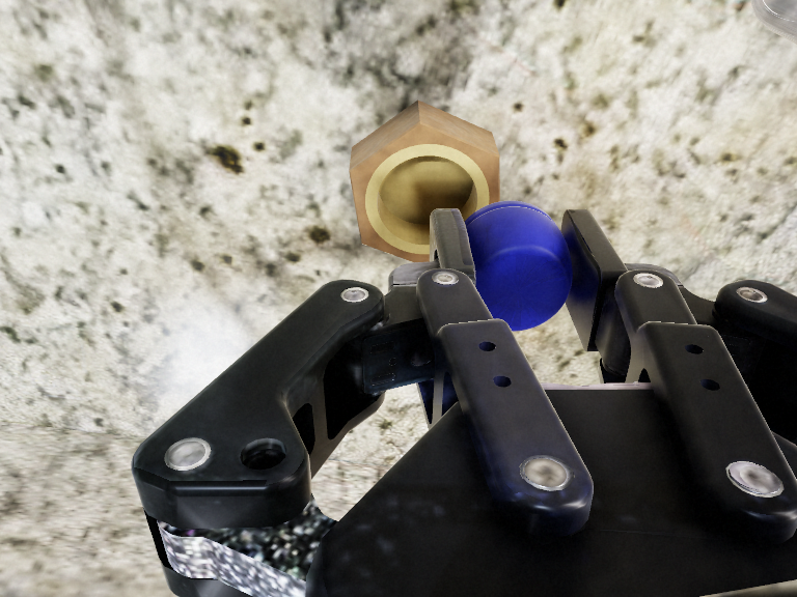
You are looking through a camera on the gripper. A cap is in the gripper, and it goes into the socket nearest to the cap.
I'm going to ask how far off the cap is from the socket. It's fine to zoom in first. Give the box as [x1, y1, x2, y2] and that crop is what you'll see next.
[300, 0, 730, 430]
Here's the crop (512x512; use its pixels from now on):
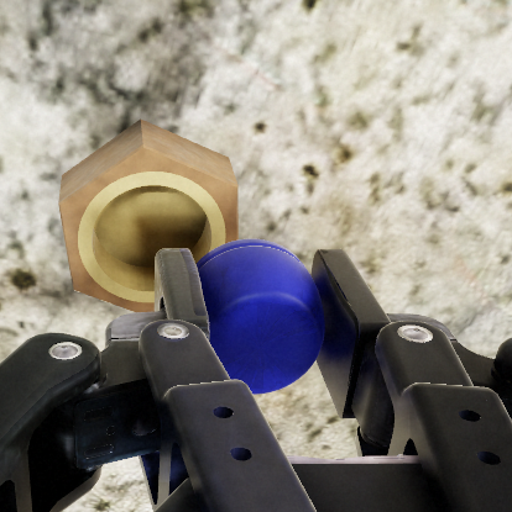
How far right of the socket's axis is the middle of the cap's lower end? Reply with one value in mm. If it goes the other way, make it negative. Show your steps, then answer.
Leading end at (244,294), socket at (151,241)
Gap along the axis ≈ 30.8 mm
Pushed straight in, it lands at (227,232)
Its miss has a component of 76.2 px right
Scale that way ≈ 3.7 px/mm
Offset = 76.2 / 3.7 = 20.6 mm
=> 20.6
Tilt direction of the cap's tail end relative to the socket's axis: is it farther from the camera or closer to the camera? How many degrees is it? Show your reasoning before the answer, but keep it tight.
If it were straight, the cap would be seen about 35° from end-on
It's seen about 30° from end-on
Its tail end leans 35 - 30 = 5° closer to the camera, so its leading end points farther from the camera
=> 5° closer
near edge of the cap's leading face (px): (236,237)
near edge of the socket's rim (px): (139,186)
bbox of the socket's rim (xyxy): [91, 185, 211, 291]
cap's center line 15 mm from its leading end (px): (254,326)
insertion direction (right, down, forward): [-0.01, -0.61, 0.79]
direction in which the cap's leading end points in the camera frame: [-0.01, -0.55, 0.84]
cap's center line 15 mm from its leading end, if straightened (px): (254,331)
